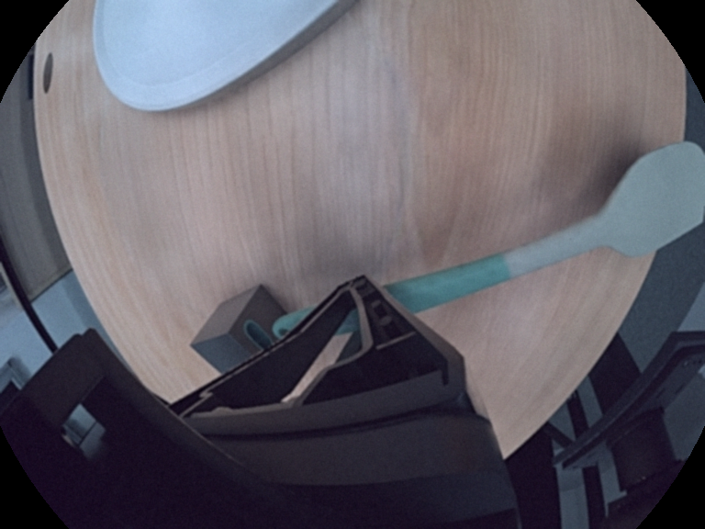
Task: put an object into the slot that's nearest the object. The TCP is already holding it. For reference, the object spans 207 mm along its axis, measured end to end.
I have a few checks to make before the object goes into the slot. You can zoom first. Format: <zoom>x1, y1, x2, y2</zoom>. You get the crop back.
<zoom>200, 240, 370, 410</zoom>
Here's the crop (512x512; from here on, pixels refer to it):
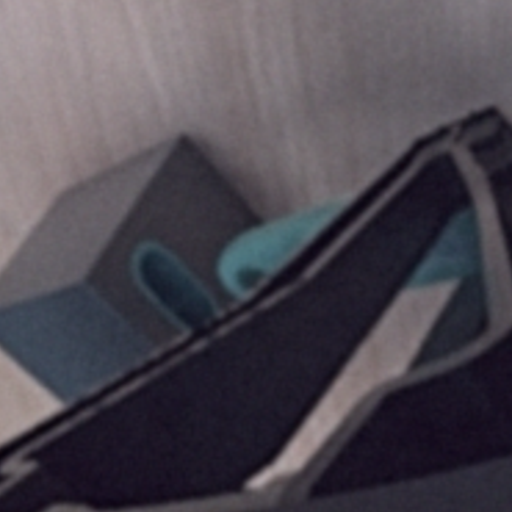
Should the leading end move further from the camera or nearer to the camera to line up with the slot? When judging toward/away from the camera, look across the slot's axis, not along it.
nearer
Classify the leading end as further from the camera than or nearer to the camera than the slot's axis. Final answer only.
further
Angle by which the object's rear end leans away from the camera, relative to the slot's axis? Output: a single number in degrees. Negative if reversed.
-1
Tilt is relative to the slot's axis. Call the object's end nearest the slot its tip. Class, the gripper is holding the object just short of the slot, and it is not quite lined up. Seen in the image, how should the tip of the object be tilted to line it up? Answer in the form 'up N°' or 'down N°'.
down 2°
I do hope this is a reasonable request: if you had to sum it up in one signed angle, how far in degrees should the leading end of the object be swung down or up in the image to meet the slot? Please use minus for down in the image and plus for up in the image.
-2°
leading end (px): [231, 280]
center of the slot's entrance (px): [177, 292]
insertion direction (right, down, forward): [-0.83, 0.35, 0.44]
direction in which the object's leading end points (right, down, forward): [-0.83, 0.32, 0.45]
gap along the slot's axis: 0.0093 m
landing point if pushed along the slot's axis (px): [195, 290]
